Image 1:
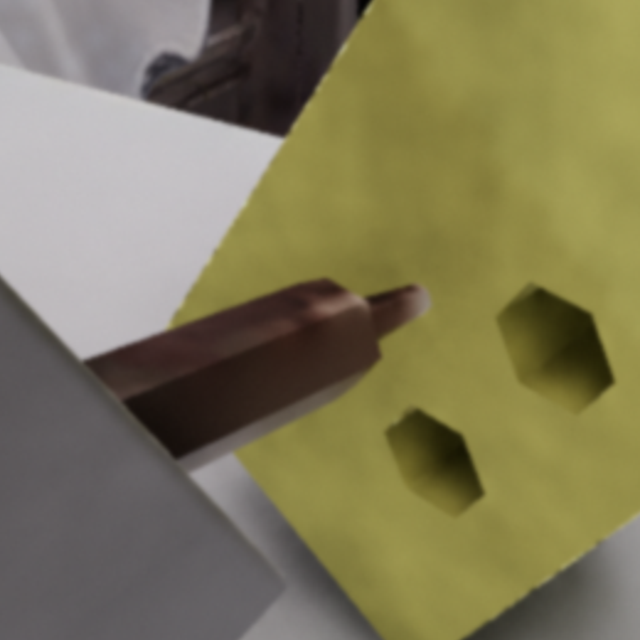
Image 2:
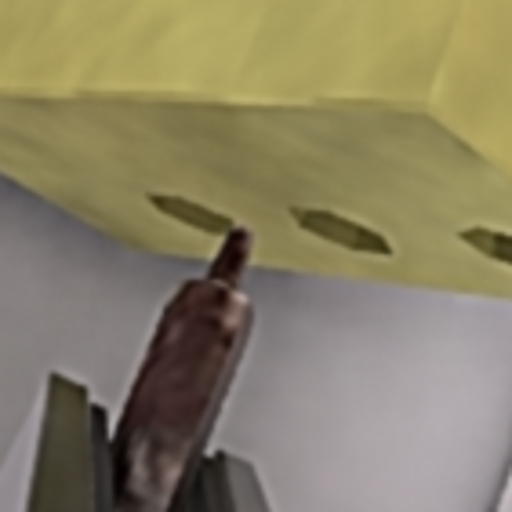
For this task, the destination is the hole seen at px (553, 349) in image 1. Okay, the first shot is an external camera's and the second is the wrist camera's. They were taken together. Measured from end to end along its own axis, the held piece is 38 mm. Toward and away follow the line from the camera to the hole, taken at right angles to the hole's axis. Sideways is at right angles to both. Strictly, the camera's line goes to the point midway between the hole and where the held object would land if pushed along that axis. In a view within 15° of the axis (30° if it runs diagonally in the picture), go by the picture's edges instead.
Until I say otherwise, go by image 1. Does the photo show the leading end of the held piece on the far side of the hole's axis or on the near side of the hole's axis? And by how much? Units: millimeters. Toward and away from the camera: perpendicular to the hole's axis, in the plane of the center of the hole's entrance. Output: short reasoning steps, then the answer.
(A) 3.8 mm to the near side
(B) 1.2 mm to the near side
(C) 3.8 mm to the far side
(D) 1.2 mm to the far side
Image 1: leading end at (420, 298), hole at (553, 349)
Image 2: leading end at (244, 230), hole at (340, 231)
Let g be the gap along the axis, d the offset away from image 1's camera, and s the offset downward in image 1
s ≈ -8.9 mm
In image 1 it looks 5.3 mm out along the axis: 0.76 g + 0.65 d + 0.05 s = 5.3
In image 2 it looks -8.4 mm across the axis (right is positive): -0.79 d + 0.61 s = -8.4
Solving: g = 4.3 mm, d = 3.8 mm
So: C
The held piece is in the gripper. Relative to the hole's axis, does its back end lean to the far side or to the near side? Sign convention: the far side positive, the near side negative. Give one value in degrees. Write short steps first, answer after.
If it were straight, the held piece would be seen about 54° from end-on
It's seen about 50° from end-on
Its back end leans 54 - 50 = 4° to the near side, so its leading end points to the far side
So: -4
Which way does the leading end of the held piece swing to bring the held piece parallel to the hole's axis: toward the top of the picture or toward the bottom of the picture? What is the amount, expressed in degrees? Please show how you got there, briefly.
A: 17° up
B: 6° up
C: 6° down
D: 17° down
Leading end at (420, 298)
10 mm back along its center line: (302, 348)
If it were straight, that would be at (305, 366)
The difference has a component of 16.4 px toward the top of the picture
At about 15.19 px/mm, that's 16.4 / 15.19 = 1.1 mm
Its back end leans asin(1.1 / 10) = 6° that way, so its leading end points toward the bottom of the picture
So: B
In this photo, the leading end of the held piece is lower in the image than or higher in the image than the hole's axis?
higher
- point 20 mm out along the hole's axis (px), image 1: (339, 516)
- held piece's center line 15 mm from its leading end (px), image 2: (186, 374)
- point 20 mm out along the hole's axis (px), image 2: (268, 425)
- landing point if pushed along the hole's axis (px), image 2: (260, 188)
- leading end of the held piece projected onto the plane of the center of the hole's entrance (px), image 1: (461, 273)
